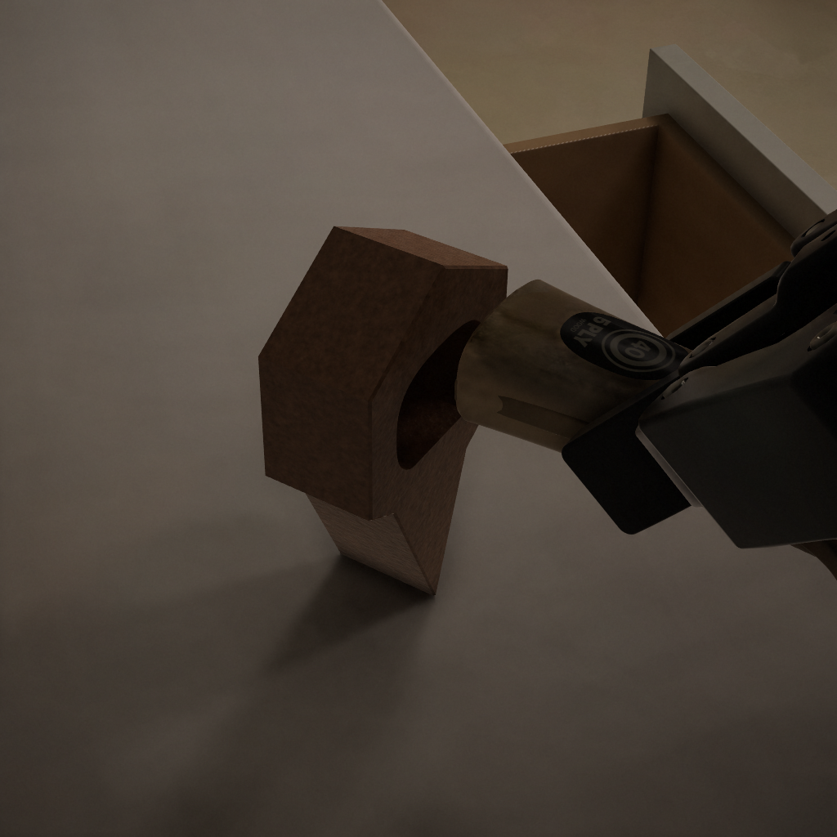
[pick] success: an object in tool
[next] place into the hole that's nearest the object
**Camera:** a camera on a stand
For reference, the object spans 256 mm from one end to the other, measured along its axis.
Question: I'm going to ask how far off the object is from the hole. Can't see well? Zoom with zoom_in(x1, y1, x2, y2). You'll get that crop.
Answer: zoom_in(260, 10, 780, 530)
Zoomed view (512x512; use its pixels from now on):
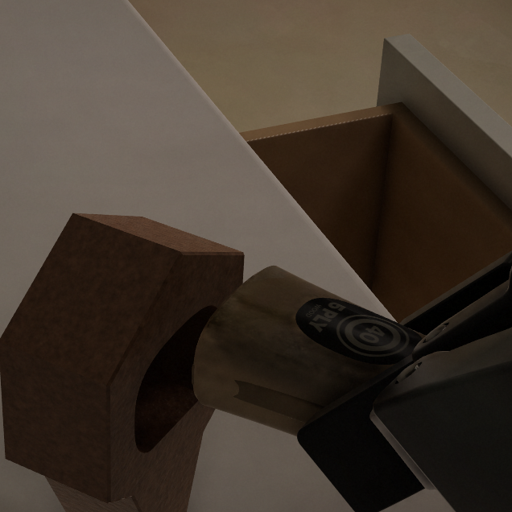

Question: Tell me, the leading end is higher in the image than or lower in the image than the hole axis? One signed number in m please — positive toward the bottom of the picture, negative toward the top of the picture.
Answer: -0.013

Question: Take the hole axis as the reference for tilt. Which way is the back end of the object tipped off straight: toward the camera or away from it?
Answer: The back end is tipped toward the camera.

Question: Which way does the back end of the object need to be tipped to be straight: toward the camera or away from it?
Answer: The back end needs to be tipped away from the camera.

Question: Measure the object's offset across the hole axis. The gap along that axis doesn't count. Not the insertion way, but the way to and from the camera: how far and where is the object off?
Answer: 2 mm too close to the camera

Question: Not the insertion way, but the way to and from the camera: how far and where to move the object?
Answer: 2 mm farther from the camera

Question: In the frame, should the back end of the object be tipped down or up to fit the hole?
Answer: up

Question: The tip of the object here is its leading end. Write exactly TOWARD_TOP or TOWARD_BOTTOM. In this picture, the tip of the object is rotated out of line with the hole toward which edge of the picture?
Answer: TOWARD_TOP
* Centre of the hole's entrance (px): (179, 375)
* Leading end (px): (233, 329)
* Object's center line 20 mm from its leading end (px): (315, 364)
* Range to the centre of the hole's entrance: 34.3 cm
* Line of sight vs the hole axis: 67 degrees
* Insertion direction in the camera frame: [-0.85, -0.34, 0.40]
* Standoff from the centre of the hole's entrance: 0.009 m
